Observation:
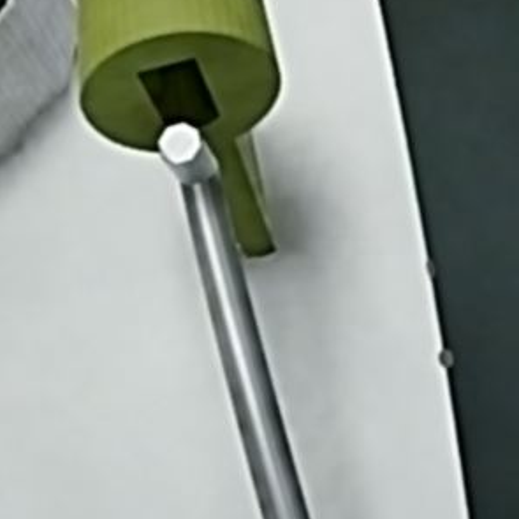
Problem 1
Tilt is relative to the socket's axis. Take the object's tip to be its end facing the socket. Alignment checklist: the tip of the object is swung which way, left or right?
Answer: left

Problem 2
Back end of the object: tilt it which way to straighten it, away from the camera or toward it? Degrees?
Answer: Toward the camera, 9°

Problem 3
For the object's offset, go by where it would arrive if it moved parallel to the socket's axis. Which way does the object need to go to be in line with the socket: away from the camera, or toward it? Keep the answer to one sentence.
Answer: It needs to go away from the camera.

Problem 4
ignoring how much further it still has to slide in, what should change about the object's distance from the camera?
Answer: make it farther
